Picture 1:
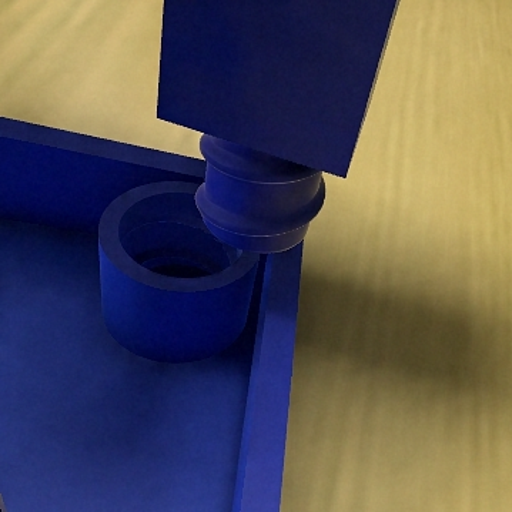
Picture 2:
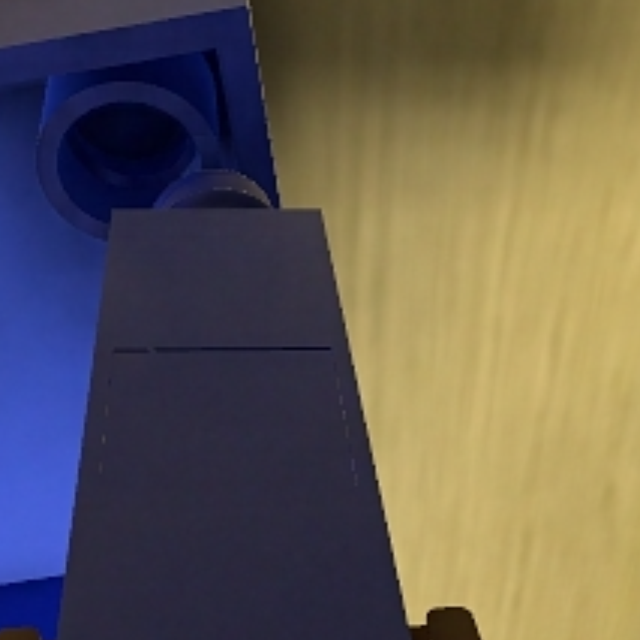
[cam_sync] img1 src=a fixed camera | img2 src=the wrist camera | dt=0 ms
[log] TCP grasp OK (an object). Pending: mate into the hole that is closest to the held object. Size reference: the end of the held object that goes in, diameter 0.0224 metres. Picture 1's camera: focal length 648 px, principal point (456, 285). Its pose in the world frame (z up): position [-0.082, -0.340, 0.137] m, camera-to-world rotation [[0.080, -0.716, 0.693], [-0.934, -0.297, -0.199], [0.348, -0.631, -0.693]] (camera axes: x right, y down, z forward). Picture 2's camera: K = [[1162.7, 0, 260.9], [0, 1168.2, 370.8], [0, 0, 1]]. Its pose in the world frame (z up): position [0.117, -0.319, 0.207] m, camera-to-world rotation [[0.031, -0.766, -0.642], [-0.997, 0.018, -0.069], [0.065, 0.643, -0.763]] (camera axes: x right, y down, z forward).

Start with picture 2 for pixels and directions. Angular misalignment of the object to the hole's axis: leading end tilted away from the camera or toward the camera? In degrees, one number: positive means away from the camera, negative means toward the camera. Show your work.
Leading end at (213, 223)
50 mm back along its center line: (219, 396)
If it were straight, that would be at (226, 429)
The difference has a component of 32.2 px toward the camera
At about 5.69 px/mm, that's 32.2 / 5.69 = 5.7 mm
Its rear end leans asin(5.7 / 50) = 7° that way, so its leading end points away from the camera
Answer: 7
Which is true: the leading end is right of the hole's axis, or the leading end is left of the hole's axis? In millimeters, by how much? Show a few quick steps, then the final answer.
Leading end at (213, 223), hole at (128, 166)
Gap along the axis ≈ 13.1 mm
Pushed straight in, it lands at (211, 181)
Its miss has a component of 82.2 px right
Scale that way ≈ 5.8 px/mm
Offset = 82.2 / 5.8 = 14.2 mm
Answer: Right, 14.2 mm
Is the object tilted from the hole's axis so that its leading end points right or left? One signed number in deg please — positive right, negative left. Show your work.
Leading end at (213, 223)
50 mm back along its center line: (219, 396)
If it were straight, that would be at (226, 429)
The difference has a component of 7.5 px left
At about 7.62 px/mm, that's 7.5 / 7.62 = 1.0 mm
Its rear end leans asin(1.0 / 50) = 1° that way, so its leading end points right
Answer: 1
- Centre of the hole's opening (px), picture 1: (184, 233)
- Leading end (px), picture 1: (255, 220)
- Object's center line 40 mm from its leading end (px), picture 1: (292, 24)
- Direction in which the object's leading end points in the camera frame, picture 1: [-0.34, 0.71, 0.61]
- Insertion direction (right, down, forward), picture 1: [-0.35, 0.63, 0.69]
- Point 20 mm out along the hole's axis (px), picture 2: (126, 231)
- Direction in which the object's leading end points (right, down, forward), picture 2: [-0.05, -0.55, 0.83]
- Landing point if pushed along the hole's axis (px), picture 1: (247, 263)
